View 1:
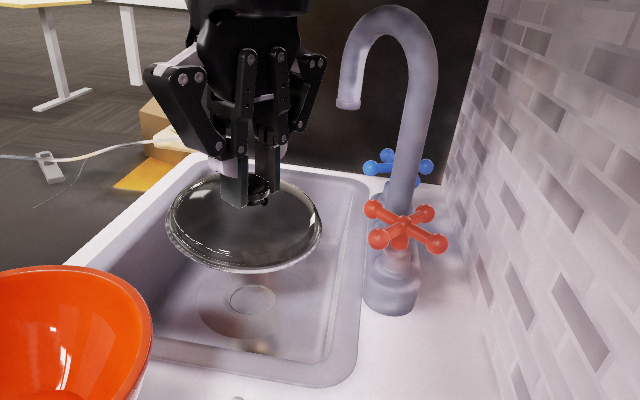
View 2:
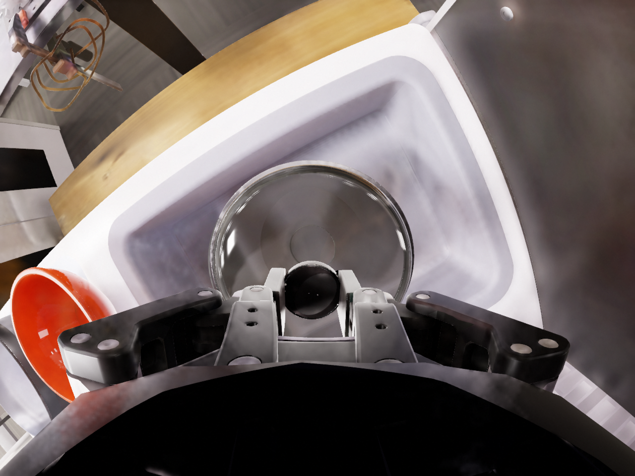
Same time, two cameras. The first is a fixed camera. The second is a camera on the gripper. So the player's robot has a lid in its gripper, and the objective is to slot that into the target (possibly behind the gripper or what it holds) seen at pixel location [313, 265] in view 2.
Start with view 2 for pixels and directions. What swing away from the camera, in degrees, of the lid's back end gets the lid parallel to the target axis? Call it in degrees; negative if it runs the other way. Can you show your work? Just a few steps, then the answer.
Leading end at (312, 265)
30 mm back along its center line: (311, 288)
If it were straight, that would be at (311, 282)
The difference has a component of 6.4 px further from the camera
At about 1.92 px/mm, that's 6.4 / 1.92 = 3.3 mm
Its back end leans asin(3.3 / 30) = 6° that way, so its leading end points nearer to the camera
So: -6
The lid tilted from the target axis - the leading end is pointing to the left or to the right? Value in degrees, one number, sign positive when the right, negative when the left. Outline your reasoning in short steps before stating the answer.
Leading end at (312, 265)
30 mm back along its center line: (311, 288)
If it were straight, that would be at (311, 282)
The difference has a component of 0.1 px to the left
At about 2.05 px/mm, that's 0.1 / 2.05 = 0.0 mm
Its back end leans asin(0.0 / 30) = 0° that way
So: 0
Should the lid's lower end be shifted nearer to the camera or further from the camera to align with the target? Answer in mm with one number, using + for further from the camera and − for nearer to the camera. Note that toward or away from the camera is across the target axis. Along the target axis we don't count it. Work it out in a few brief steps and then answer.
View 2: leading end at (312, 265), target at (313, 265)
View 1: leading end at (247, 221), target at (250, 232)
Let g be the gap along the axis, d the offset away from view 2's camera, and s the offset to the right in view 2
s ≈ -1.1 mm
In view 2 it looks 0.0 mm out along the axis: 0.27 g + 0.96 d + 0.01 s = 0.0
In view 1 it looks 9.3 mm out along the axis: 0.83 g - 0.4 d + 0.39 s = 9.3
Solving: g = 10.3 mm, d = -2.9 mm
So: 2.9
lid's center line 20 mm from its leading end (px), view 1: (248, 200)
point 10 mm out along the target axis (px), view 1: (250, 222)
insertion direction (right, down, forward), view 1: [-0.08, 0.87, 0.49]
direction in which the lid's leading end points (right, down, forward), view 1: [-0.17, 0.83, 0.54]
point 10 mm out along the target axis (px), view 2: (314, 270)
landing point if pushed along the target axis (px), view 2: (312, 261)
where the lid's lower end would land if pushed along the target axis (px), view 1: (247, 231)
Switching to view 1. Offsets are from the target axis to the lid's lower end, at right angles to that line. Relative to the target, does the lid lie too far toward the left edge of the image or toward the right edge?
It lies too far toward the left edge.
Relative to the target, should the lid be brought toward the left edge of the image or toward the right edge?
It should be brought toward the right edge.
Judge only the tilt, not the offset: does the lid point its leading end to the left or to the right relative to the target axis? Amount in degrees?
4 degrees left
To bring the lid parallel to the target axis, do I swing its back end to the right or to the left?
left
